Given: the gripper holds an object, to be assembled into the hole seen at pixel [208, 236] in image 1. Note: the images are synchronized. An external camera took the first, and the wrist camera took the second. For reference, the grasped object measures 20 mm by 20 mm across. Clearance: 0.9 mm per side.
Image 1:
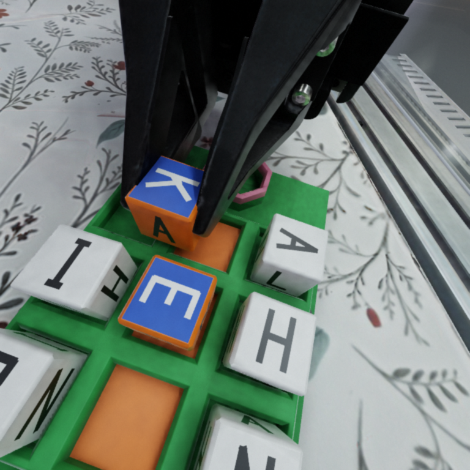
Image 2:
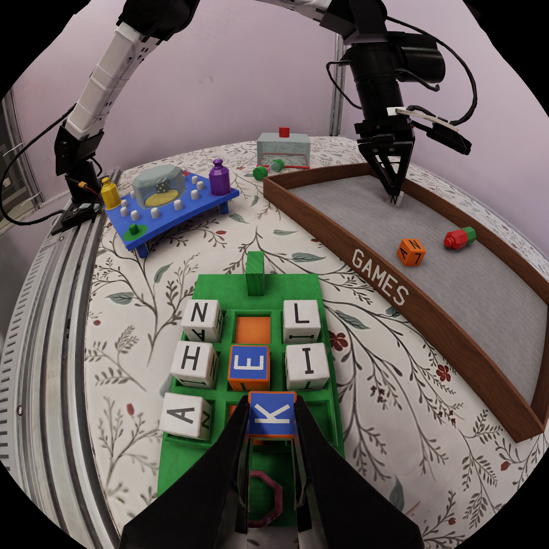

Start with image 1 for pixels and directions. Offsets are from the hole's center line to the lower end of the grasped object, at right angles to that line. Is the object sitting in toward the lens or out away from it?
out

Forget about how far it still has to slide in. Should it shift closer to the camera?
Yes

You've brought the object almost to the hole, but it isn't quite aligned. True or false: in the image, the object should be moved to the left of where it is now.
False

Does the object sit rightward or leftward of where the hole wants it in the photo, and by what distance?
Leftward, 11.1 mm

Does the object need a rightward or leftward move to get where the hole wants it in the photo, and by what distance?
Rightward, 11.1 mm
